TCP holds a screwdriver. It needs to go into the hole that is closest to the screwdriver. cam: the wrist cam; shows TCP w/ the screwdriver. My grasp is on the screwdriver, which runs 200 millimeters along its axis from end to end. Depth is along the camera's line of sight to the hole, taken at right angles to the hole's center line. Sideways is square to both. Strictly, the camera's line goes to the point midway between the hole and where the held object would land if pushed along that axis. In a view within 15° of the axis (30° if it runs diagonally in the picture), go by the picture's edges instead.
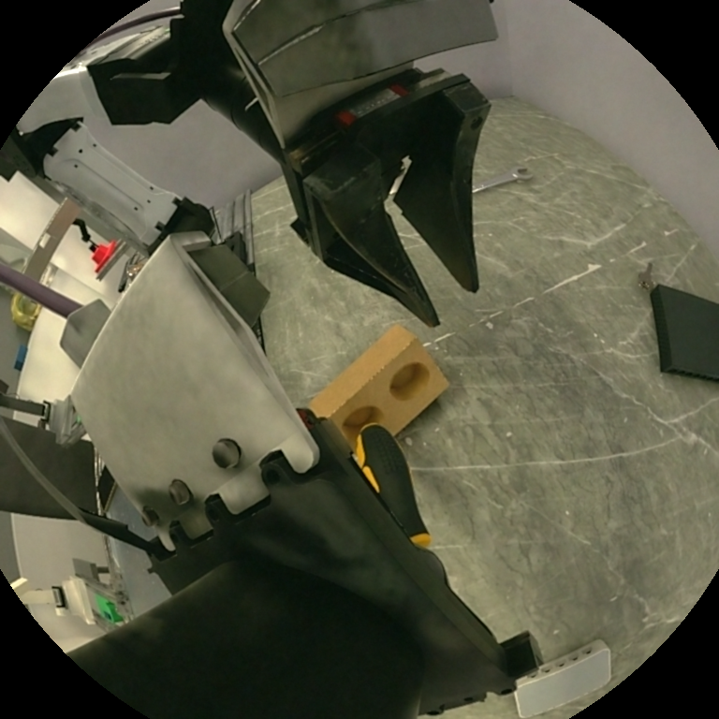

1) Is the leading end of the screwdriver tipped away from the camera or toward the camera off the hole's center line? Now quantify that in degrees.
3° toward
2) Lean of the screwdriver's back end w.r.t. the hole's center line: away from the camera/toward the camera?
Away
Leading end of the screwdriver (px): (370, 430)
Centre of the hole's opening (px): (363, 424)
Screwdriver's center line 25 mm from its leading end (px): (379, 453)
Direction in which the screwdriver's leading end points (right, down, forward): [-0.23, -0.49, 0.84]
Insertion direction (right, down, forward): [-0.34, -0.38, 0.86]
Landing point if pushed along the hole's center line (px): (366, 423)
